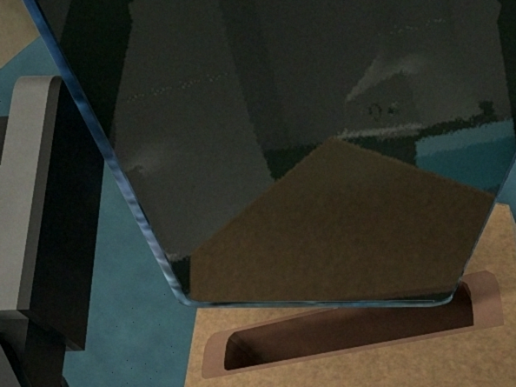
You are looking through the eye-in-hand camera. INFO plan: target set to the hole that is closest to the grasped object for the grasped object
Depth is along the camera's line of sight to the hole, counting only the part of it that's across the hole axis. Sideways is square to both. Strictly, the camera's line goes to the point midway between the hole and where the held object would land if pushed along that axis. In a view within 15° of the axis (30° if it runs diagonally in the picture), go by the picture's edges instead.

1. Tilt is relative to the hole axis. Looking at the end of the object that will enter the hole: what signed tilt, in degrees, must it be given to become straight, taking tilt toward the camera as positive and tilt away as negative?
24°
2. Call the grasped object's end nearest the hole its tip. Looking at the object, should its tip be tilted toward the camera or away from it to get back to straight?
toward
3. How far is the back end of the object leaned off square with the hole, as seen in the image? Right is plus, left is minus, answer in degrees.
13°
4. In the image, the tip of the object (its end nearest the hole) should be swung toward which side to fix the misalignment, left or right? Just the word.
right
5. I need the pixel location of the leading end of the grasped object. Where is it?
(314, 294)
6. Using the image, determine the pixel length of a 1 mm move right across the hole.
3.5
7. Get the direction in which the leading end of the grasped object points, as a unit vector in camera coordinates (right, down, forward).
[-0.02, 0.45, 0.89]
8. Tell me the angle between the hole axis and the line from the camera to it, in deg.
37 deg
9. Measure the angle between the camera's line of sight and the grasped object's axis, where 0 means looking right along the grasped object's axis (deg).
21 deg
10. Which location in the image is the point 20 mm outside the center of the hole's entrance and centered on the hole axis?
(311, 291)
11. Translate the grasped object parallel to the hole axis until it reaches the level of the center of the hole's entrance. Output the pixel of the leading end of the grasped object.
(341, 326)
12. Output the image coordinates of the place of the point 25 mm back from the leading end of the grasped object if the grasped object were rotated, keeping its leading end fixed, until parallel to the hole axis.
(271, 242)
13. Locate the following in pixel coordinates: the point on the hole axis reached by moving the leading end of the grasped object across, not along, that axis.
(314, 294)
